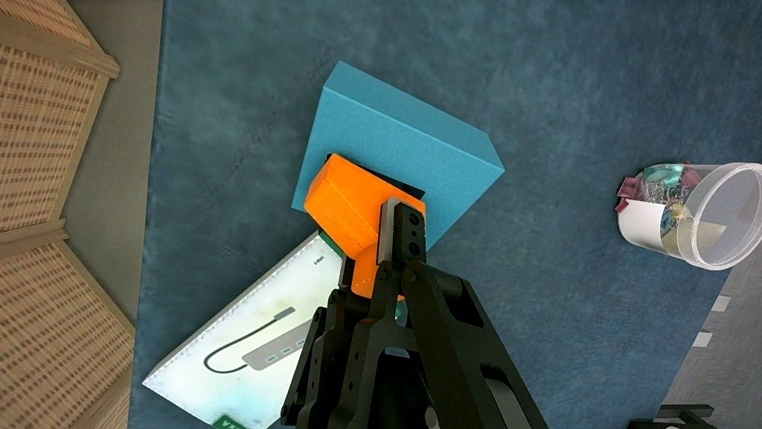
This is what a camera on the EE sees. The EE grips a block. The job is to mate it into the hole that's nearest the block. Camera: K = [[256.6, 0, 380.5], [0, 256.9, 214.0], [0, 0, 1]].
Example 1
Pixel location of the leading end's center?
(369,193)
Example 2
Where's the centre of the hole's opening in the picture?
(369,191)
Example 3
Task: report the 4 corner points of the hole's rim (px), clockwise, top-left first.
(327,152), (426,191), (402,223), (314,191)
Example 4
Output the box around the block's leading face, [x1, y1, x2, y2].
[310, 151, 426, 224]
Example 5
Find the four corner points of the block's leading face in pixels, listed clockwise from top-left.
(333,151), (426,203), (395,224), (310,183)
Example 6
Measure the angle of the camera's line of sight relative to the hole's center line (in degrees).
40.1°
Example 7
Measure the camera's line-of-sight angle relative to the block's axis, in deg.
49.9°
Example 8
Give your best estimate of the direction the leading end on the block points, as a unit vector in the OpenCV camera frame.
[0.10, -0.80, 0.59]
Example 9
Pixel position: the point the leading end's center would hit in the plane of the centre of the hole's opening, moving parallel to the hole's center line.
(370,183)
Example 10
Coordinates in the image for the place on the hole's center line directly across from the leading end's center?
(368,202)
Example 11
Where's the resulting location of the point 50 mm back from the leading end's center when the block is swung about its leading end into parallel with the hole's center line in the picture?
(359,262)
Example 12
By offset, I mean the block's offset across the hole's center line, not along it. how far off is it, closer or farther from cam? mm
closer, 7.0 mm
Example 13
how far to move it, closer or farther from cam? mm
farther, 7.0 mm
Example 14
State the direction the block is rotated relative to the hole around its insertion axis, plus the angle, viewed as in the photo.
clockwise, 11.3°
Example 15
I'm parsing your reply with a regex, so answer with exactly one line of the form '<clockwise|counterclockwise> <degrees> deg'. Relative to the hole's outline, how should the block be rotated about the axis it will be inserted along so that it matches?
counterclockwise 11.3 deg
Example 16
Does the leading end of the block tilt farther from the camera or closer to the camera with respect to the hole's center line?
closer
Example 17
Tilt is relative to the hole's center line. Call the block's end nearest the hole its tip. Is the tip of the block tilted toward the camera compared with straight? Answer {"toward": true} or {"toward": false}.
{"toward": true}
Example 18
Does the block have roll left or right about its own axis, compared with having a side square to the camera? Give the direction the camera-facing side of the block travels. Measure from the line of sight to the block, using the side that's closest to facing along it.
right
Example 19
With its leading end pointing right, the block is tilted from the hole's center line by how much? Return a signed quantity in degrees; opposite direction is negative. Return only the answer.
1.2
